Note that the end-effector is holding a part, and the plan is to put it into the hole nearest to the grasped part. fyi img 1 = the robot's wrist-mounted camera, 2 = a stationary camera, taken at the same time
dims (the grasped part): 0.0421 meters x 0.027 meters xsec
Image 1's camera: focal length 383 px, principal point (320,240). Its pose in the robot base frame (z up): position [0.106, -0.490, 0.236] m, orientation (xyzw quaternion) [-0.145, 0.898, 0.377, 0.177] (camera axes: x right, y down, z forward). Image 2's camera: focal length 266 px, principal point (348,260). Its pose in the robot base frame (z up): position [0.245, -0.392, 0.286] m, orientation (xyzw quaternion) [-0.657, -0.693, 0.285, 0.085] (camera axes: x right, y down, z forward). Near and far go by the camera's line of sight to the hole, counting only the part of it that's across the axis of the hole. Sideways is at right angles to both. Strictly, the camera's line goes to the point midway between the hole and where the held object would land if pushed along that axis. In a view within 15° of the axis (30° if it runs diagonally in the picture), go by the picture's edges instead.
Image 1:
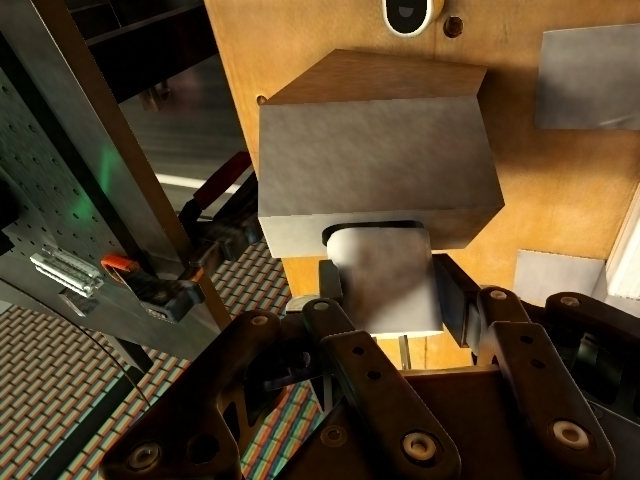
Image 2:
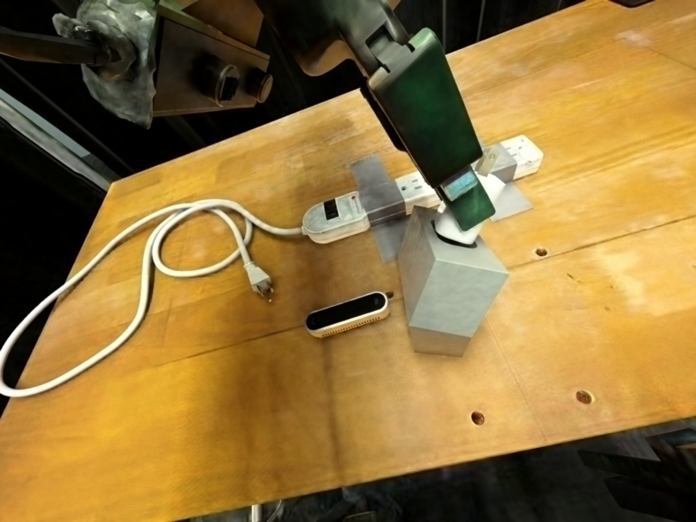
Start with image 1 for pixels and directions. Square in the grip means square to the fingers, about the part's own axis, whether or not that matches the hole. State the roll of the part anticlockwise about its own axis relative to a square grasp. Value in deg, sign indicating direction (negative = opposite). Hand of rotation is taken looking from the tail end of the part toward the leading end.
-9.9

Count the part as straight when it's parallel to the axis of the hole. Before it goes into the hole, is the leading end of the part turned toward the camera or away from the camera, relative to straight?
toward

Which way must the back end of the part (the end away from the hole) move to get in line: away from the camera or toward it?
Toward it

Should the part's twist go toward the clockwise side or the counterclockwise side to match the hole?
counterclockwise

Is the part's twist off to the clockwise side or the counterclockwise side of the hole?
clockwise
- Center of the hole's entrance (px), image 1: (371,235)
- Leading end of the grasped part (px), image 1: (376,238)
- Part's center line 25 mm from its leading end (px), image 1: (383,295)
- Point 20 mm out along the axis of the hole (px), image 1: (376,279)
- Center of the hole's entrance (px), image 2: (452,232)
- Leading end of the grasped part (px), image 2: (452,229)
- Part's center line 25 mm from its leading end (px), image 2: (468,197)
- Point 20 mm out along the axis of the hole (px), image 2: (463,207)
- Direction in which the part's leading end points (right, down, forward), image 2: [-0.24, 0.83, 0.51]
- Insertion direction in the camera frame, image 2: [-0.17, 0.84, 0.52]
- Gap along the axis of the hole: 1.5 mm
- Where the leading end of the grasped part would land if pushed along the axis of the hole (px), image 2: (451,231)
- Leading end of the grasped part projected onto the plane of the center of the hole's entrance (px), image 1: (376,235)
